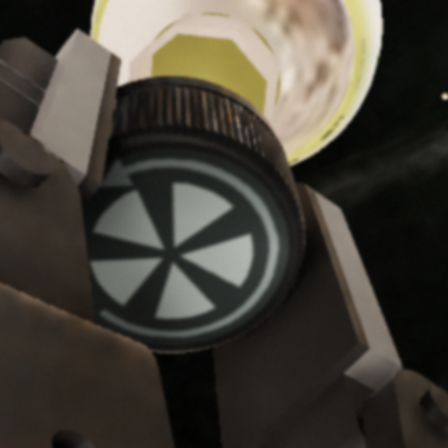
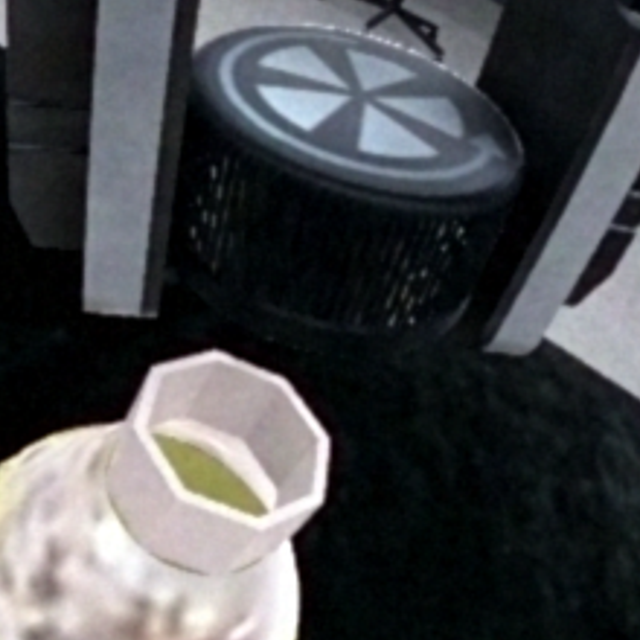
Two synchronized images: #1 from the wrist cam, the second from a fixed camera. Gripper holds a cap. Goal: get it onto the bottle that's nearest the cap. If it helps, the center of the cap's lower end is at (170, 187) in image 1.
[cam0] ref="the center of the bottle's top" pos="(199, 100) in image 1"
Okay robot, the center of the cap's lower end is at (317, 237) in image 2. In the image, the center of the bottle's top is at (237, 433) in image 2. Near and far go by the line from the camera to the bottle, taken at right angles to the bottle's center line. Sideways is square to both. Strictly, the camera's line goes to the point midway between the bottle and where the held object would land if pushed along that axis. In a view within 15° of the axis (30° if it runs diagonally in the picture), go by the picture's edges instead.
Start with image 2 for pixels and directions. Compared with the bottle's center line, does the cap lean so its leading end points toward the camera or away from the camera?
Away
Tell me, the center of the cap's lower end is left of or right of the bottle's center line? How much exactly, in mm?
Left, 4.2 mm
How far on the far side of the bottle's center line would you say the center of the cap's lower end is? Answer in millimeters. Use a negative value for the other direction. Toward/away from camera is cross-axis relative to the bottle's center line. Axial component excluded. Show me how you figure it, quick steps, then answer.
Image 2: leading end at (317, 237), bottle at (237, 433)
Image 1: leading end at (170, 187), bottle at (199, 100)
Let g be the gap along the axis, d the offset away from image 2's camera, and s the offset to the right in image 2
s ≈ -4.2 mm
In image 2 it looks 20.2 mm out along the axis: 0.69 g + 0.72 d + 0.02 s = 20.2
In image 1 it looks 2.2 mm across the axis (right is positive): -0.6 d - 0.8 s = 2.2
Solving: g = 27.4 mm, d = 1.9 mm
Answer: +1.9
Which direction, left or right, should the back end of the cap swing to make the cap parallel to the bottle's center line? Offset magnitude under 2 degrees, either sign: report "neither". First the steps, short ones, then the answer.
Leading end at (317, 237)
10 mm back along its center line: (343, 153)
If it were straight, that would be at (365, 158)
The difference has a component of 20.5 px left
At about 11.02 px/mm, that's 20.5 / 11.02 = 1.9 mm
Its back end leans asin(1.9 / 10) = 11° that way, so its leading end points right
Answer: Right
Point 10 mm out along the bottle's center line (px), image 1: (190, 117)
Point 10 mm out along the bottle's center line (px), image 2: (272, 381)
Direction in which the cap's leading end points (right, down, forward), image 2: [-0.13, 0.67, 0.73]
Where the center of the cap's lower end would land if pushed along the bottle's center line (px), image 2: (214, 404)
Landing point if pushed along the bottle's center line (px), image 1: (200, 127)
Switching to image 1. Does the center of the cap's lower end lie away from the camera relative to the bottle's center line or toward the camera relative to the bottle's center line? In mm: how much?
Away, 4.1 mm
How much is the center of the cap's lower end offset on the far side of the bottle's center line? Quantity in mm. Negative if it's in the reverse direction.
+4.1
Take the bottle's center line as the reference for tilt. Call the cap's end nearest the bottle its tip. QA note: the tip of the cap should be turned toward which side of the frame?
Right
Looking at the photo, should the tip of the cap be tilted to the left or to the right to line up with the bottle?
To the right.
